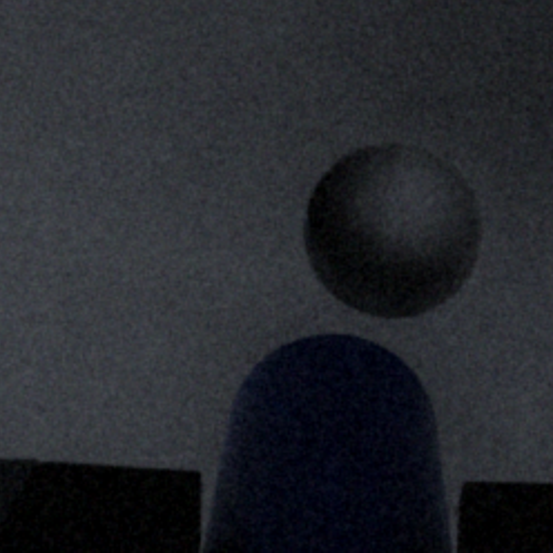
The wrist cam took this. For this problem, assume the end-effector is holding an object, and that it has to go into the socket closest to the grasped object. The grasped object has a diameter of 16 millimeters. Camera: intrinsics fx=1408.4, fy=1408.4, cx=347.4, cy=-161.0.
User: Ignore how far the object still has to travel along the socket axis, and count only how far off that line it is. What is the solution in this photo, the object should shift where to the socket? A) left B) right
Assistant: B

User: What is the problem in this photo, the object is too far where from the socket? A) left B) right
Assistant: A

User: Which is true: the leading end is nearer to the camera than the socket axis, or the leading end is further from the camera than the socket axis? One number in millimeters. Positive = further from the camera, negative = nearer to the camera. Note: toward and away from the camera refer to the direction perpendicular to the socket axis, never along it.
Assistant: 5.9

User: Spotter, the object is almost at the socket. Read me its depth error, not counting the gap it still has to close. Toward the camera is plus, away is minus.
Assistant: -5.9 mm
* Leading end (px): (332,434)
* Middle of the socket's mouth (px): (394,230)
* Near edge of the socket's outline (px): (390,142)
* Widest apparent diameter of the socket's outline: 177 px
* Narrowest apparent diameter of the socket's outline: 173 px
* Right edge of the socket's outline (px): (483,226)
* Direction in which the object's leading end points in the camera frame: [0.00, -0.05, 1.00]
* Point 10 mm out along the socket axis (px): (398,266)
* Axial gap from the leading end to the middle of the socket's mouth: 29.3 mm
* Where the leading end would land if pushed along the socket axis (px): (333,293)
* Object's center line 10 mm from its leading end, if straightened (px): (331,501)
